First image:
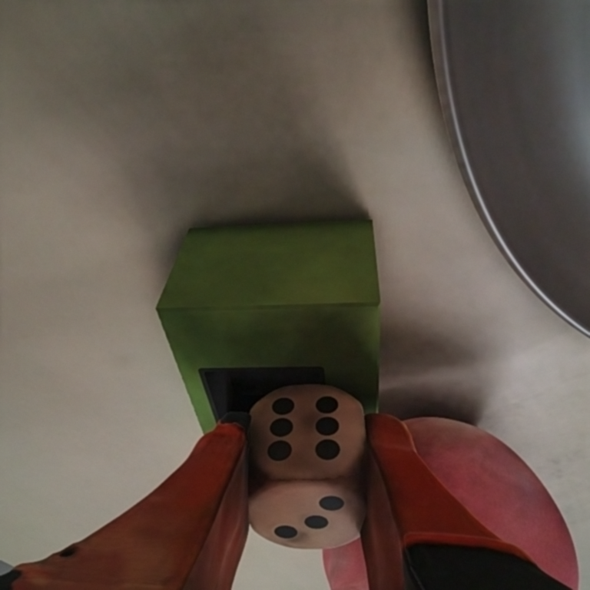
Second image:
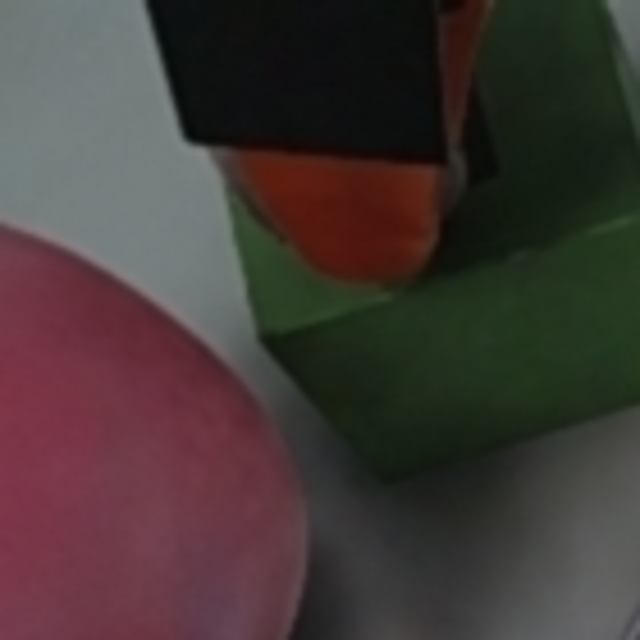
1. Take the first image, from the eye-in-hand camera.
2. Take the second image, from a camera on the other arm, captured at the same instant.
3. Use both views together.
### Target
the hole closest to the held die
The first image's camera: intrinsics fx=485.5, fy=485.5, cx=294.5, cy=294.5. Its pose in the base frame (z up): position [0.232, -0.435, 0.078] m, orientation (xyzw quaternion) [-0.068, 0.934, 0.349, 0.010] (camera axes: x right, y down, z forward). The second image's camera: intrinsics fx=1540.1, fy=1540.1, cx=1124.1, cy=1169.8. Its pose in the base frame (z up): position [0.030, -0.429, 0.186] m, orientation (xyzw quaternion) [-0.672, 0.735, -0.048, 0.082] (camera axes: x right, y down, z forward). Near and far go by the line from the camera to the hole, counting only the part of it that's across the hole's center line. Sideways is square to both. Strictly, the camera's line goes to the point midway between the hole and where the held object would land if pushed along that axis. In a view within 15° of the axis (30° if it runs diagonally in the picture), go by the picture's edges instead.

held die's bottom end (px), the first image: [309, 420]
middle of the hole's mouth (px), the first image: [268, 407]
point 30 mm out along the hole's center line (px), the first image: [254, 516]
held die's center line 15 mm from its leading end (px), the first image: [308, 469]
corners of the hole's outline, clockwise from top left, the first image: [203, 371], [319, 370], [325, 439], [226, 439]
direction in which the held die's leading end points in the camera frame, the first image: [0.04, -0.58, 0.81]
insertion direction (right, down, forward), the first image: [0.07, -0.65, 0.76]
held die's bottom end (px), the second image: [364, 167]
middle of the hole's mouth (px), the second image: [367, 120]
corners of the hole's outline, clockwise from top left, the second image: [247, 70], [446, 7], [490, 171], [286, 235]
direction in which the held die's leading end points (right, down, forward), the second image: [-0.03, 0.17, 0.98]
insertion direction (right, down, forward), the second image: [0.06, 0.18, 0.98]
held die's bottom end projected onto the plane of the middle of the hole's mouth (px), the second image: [376, 186]
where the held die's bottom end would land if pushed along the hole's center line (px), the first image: [310, 410]
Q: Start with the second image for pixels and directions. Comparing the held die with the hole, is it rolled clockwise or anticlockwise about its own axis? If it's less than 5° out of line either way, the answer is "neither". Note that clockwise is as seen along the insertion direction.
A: neither
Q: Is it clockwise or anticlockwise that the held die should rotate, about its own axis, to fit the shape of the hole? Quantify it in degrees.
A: 0°
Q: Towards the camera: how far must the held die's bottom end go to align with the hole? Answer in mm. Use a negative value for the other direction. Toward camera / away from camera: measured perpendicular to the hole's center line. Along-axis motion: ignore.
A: -11
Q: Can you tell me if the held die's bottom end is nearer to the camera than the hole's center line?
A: yes
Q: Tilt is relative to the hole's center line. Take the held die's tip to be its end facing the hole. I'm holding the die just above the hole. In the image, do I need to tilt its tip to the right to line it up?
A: Yes
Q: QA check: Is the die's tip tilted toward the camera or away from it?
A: The tip is tilted 3° away from the camera.
